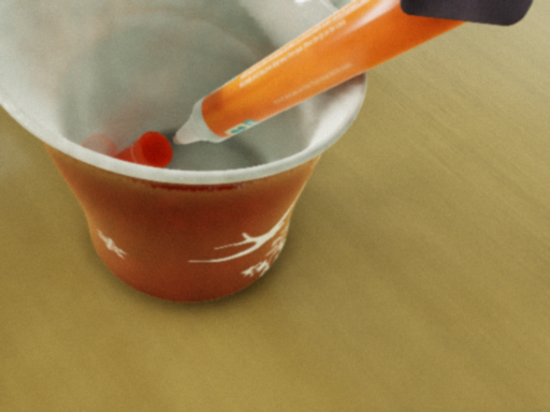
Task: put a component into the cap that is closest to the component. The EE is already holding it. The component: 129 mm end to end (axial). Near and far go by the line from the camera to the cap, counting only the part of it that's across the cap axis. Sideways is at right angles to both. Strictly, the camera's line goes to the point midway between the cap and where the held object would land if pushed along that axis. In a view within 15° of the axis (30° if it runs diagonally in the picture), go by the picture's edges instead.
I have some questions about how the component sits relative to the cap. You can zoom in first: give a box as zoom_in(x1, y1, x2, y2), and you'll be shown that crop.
zoom_in(130, 90, 250, 210)
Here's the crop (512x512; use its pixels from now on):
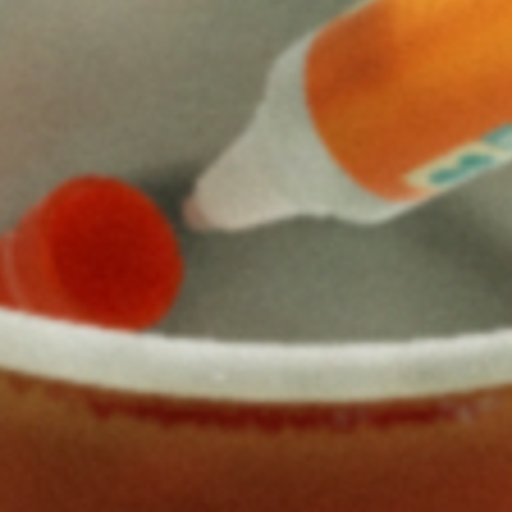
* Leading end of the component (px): [195, 216]
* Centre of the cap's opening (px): [112, 253]
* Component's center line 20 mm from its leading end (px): [313, 149]
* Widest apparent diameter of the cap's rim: 140 px
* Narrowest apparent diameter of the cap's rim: 111 px
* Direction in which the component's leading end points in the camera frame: [-0.73, 0.17, 0.66]
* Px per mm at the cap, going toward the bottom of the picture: 10.9
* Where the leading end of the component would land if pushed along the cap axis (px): [183, 221]
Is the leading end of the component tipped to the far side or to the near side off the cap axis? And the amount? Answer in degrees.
1.1 degrees to the far side
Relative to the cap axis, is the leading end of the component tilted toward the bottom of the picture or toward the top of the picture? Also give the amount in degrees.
2.7 degrees down
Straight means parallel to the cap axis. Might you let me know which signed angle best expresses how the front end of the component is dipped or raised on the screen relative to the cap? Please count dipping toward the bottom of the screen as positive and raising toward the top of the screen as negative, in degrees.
+2.7°
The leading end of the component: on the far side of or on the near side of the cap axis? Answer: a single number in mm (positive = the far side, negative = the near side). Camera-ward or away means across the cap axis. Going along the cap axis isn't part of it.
9.3
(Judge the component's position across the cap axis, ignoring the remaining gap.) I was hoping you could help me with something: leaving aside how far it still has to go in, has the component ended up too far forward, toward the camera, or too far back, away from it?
back
